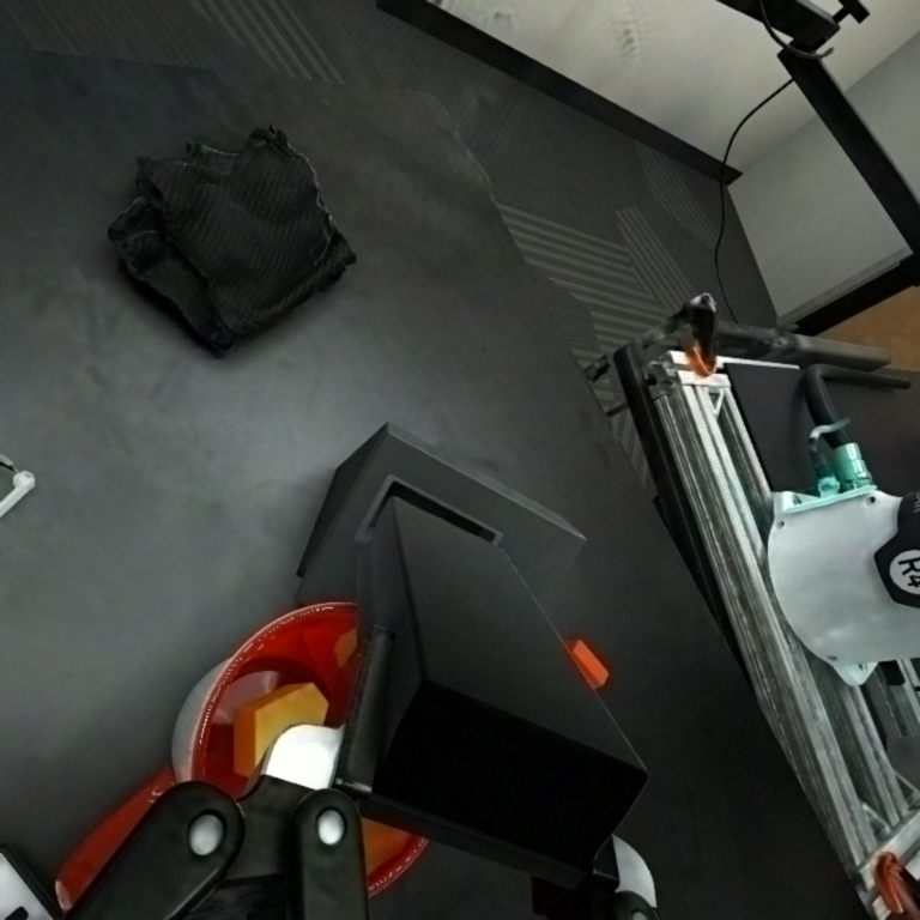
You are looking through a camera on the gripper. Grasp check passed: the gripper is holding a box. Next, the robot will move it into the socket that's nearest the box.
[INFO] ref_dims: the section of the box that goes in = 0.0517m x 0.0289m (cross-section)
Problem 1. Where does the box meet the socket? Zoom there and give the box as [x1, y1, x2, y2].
[130, 370, 650, 890]
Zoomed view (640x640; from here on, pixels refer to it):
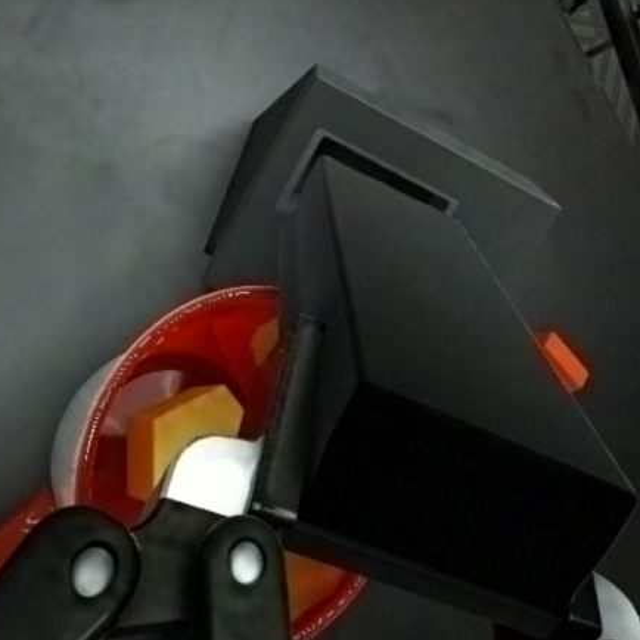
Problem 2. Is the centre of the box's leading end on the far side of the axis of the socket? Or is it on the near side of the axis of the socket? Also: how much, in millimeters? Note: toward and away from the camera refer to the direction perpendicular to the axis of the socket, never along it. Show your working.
Leading end at (371, 224), socket at (368, 204)
Gap along the axis ≈ 24.7 mm
Pushed straight in, it lands at (366, 202)
Its miss has a component of 2.3 px to the near side
Scale that way ≈ 2.67 px/mm
Offset = 2.3 / 2.67 = 0.9 mm
Answer: 0.9 mm to the near side
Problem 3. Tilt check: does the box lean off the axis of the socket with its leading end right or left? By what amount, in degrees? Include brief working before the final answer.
Leading end at (371, 224)
50 mm back along its center line: (391, 294)
If it were straight, that would be at (384, 287)
The difference has a component of 6.1 px right
At about 3.89 px/mm, that's 6.1 / 3.89 = 1.6 mm
Its rear end leans asin(1.6 / 50) = 2° that way, so its leading end points left
Answer: 2 degrees left
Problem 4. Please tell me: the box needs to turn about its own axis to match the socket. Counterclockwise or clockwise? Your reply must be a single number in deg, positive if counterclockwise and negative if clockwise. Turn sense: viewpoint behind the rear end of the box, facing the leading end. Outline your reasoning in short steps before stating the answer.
Across its leading end, its midline runs from (299, 191) to (438, 256)
Matched to the socket, that would run from (300, 190) to (437, 257)
So it's rolled about 1° counterclockwise
Answer: -1
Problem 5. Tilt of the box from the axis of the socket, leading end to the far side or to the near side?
Near side
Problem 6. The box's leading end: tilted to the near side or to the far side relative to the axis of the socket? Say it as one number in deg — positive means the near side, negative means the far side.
3
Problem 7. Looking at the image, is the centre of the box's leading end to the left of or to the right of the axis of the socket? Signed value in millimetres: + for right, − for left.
-0.4
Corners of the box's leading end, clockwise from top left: (320, 152), (459, 219), (418, 292), (279, 230)
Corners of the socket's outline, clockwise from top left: (323, 134), (450, 202), (410, 271), (282, 207)
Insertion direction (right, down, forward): [-0.12, -0.17, 0.98]
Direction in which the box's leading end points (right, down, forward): [-0.15, -0.20, 0.97]
